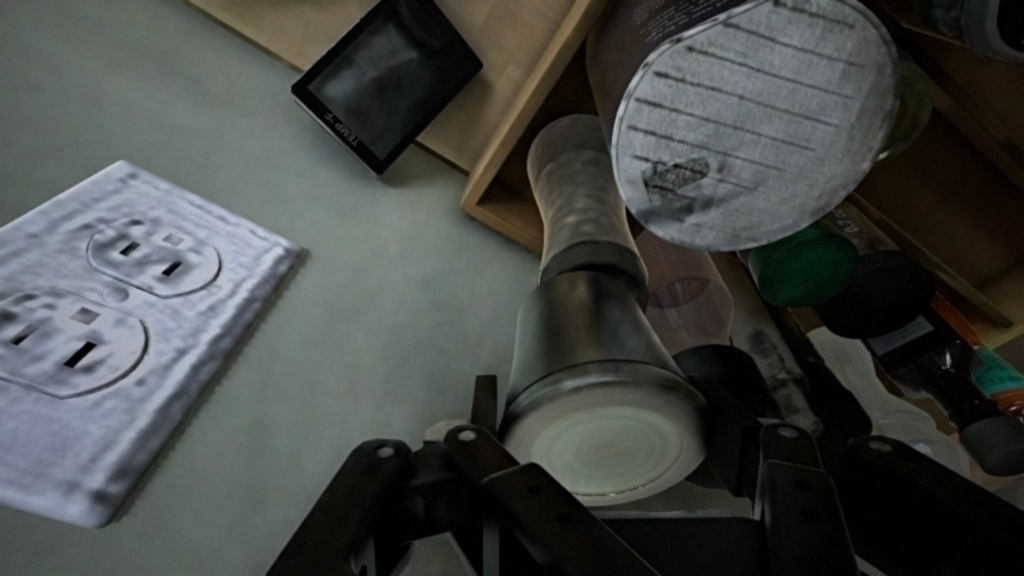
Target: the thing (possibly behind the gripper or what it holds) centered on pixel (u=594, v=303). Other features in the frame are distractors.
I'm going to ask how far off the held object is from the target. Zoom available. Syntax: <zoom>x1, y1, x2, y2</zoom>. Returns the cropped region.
<zoom>450, 190, 770, 510</zoom>
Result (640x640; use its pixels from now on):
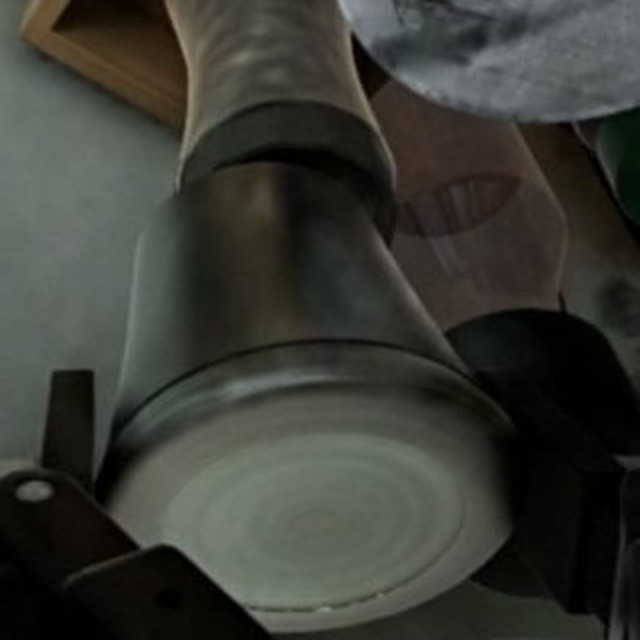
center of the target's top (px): (289, 227)
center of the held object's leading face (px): (254, 259)
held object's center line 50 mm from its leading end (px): (297, 466)
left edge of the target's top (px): (183, 237)
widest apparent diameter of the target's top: 213 px
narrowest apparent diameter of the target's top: 160 px
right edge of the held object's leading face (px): (374, 241)
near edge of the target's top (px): (282, 140)
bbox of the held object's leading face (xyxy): [135, 161, 374, 343]
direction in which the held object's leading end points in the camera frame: [-0.03, -0.60, 0.80]
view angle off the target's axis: 40.2°
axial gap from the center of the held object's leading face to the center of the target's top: 8.4 mm
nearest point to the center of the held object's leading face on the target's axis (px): (292, 254)
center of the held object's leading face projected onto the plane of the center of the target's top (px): (252, 231)
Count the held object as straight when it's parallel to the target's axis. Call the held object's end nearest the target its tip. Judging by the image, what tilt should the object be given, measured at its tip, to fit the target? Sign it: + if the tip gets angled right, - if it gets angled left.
5.1°
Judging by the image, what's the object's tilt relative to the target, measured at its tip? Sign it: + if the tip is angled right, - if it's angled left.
-5.1°
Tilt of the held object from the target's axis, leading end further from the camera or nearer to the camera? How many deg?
0.0°
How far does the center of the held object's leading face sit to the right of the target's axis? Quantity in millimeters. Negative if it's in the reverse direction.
-7.6
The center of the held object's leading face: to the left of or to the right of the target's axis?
left
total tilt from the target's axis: 5.1°
